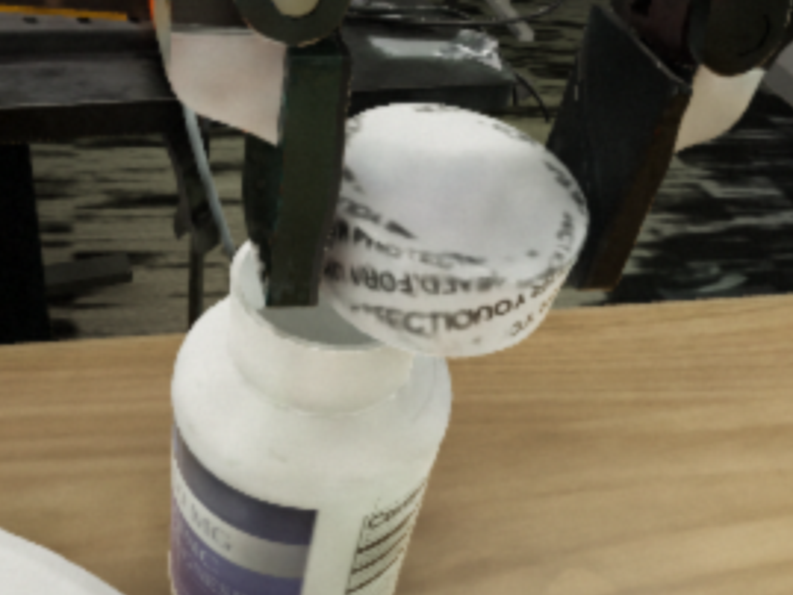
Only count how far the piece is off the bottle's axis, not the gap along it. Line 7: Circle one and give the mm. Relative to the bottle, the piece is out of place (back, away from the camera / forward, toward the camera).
Back, away from the camera, 3.1 mm
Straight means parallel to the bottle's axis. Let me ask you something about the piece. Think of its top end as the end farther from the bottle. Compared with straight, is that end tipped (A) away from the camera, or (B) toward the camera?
B
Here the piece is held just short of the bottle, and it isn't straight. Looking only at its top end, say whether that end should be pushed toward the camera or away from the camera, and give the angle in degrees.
Away from the camera, 4.6°
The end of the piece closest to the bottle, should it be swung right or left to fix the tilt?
It should be swung right.
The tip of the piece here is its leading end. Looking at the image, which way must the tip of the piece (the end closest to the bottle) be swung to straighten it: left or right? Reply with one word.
right
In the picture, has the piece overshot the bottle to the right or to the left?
It has overshot to the right.
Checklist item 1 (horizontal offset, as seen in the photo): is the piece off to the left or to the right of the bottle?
Right
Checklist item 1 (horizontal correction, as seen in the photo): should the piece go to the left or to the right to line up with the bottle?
Left
